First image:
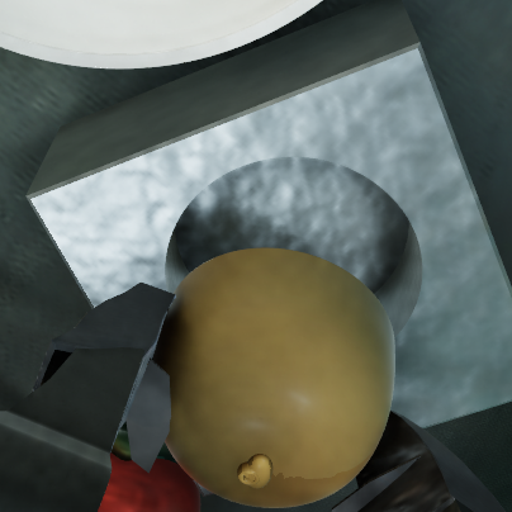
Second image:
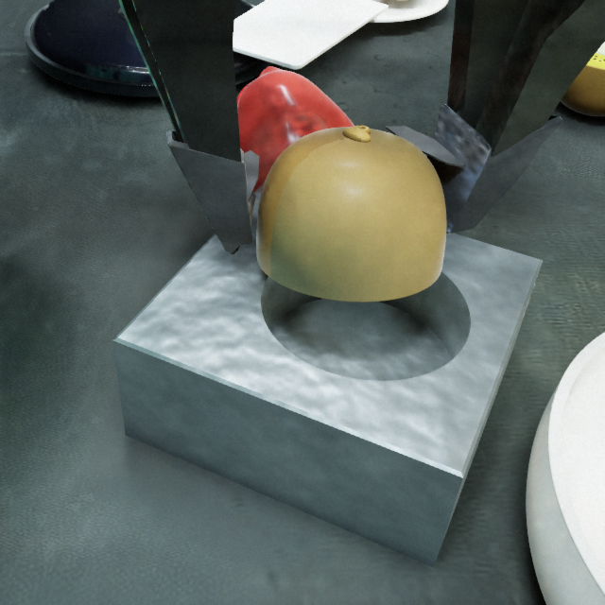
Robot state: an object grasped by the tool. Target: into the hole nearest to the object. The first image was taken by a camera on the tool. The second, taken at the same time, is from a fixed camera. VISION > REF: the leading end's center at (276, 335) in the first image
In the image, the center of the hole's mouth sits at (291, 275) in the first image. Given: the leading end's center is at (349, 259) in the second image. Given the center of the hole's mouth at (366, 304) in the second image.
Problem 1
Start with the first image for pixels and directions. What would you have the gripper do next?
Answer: Tilt the object's back end 6 deg to the right and 10 deg nearer to the camera, pivoting on its leading end. Move the object 3.2 mm to the right and 9.7 mm nearer to the camera. Then slide it straight in.
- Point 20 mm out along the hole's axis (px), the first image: (293, 335)
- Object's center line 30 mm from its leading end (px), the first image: (258, 461)
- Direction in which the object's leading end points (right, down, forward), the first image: [0.13, -0.56, 0.82]
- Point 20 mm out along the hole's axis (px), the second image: (376, 238)
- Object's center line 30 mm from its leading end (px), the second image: (357, 143)
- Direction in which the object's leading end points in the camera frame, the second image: [-0.03, 0.87, 0.50]
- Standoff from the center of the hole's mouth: 6.5 mm
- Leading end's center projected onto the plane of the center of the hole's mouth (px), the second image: (347, 279)
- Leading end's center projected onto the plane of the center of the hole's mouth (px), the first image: (276, 316)
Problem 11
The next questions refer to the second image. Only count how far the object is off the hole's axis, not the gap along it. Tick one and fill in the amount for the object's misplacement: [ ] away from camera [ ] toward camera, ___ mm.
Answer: Away from camera, 8.5 mm
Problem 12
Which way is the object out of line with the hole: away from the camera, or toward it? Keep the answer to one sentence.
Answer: It is out of line away from the camera.
